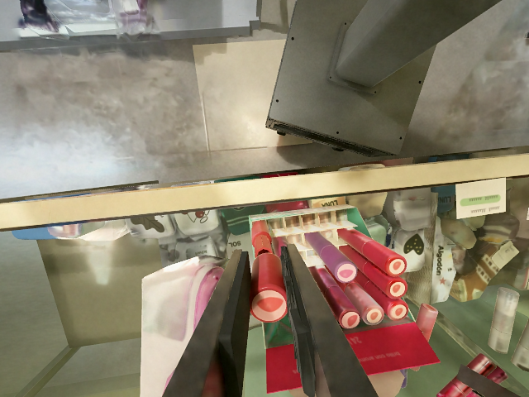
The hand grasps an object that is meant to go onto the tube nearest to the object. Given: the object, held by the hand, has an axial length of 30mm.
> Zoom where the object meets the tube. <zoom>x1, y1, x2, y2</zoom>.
<zoom>210, 220, 330, 340</zoom>
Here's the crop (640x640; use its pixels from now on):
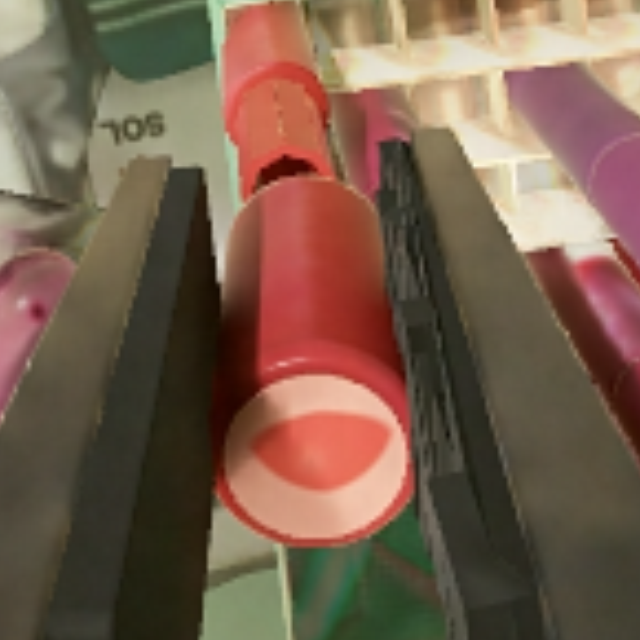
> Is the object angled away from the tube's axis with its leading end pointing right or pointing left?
right
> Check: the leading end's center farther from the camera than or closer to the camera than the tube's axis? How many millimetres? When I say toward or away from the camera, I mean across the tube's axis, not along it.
closer, 5.9 mm
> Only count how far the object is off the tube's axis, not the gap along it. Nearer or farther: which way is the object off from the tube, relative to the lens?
Nearer
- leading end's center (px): x=307, y=249
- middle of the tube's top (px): x=289, y=190
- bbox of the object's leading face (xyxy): [226, 173, 388, 323]
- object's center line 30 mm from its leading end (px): x=315, y=456
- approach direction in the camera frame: [-0.07, -0.15, 0.99]
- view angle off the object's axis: 29°
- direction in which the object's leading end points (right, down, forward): [0.00, -0.16, 0.99]
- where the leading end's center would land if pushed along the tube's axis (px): x=289, y=147
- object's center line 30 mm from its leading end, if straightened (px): x=343, y=451
